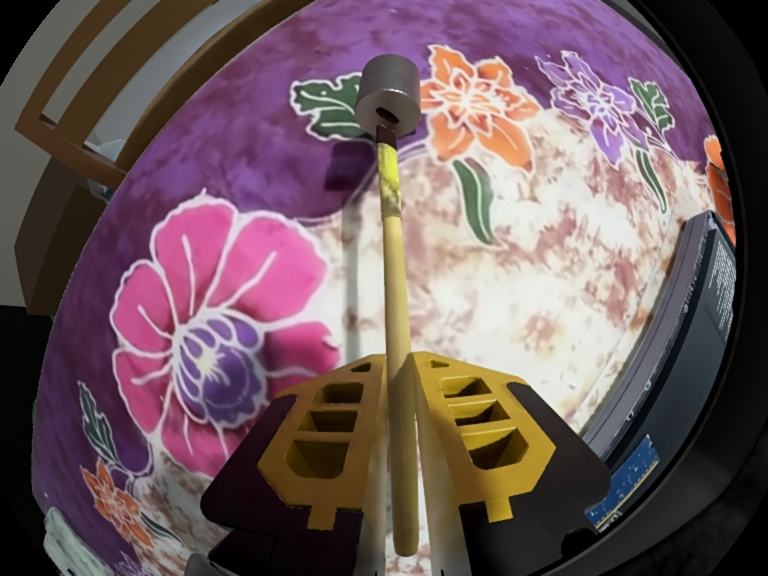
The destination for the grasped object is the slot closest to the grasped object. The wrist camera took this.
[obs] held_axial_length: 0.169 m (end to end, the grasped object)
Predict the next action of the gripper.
Swing the grasped object's tail end 6° left and 8° toward the camera, pivoting on its leading end. Move the grasped object 6.0 mm toward the camera. Then push it straight in.
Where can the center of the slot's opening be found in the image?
(387, 115)
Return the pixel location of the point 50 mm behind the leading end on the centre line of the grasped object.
(392, 244)
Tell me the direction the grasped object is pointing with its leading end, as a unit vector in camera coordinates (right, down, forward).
[-0.05, -0.99, 0.16]
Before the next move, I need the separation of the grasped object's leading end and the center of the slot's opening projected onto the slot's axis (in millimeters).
1.6 mm
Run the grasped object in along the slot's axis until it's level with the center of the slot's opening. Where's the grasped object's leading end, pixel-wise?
(386, 126)
